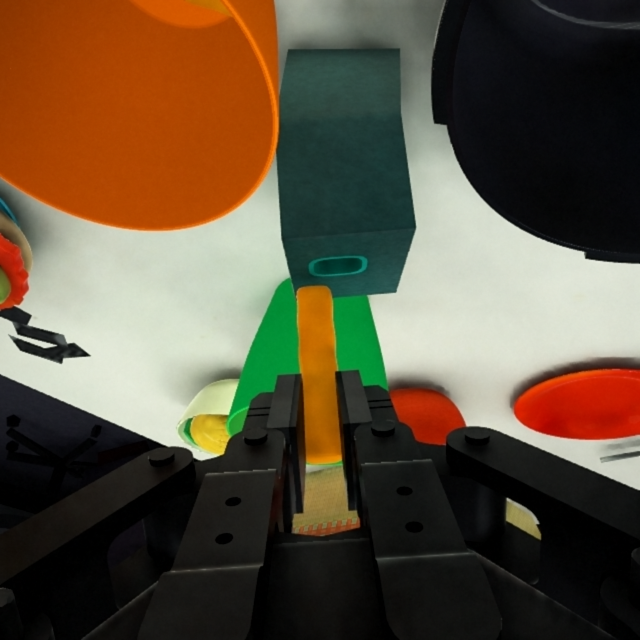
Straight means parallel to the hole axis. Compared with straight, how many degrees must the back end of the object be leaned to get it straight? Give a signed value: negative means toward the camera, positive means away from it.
+12.6°

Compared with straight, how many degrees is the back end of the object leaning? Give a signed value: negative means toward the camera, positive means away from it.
-12.6°

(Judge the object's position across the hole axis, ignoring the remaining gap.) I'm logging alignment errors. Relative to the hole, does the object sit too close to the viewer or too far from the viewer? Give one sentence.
It sits too far from the viewer.

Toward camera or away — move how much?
4.1 mm toward the camera.

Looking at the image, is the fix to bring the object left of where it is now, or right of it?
The fix is to bring it right.

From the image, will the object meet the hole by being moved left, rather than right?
No
